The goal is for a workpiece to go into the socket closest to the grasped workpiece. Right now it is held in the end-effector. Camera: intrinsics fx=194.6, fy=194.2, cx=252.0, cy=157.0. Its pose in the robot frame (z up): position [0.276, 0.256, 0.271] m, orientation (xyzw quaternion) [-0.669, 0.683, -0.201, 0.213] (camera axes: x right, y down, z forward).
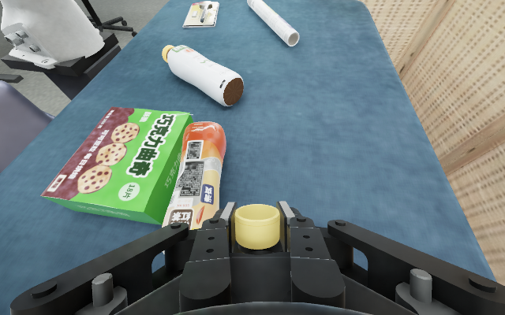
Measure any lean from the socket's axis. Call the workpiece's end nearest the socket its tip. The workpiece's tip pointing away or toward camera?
away
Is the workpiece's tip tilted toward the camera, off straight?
No.
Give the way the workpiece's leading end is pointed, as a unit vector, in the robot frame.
[-0.77, 0.01, -0.64]
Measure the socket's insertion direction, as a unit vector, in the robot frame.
[-0.83, 0.00, -0.55]
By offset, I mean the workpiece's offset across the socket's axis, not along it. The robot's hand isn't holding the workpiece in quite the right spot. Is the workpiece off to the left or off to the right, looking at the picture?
It's off to the left.
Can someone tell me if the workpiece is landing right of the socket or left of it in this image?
It's landing left of it.
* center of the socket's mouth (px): (261, 244)
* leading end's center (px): (257, 237)
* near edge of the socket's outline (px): (261, 256)
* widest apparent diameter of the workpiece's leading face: 44 px
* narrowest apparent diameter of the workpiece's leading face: 23 px
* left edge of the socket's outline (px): (238, 245)
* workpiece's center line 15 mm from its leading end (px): (257, 216)
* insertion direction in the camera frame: [0.02, 1.00, -0.01]
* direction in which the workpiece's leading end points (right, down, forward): [0.02, 0.99, 0.10]
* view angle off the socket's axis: 66 degrees
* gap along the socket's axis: 4.1 mm
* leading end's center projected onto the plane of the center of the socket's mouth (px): (257, 243)
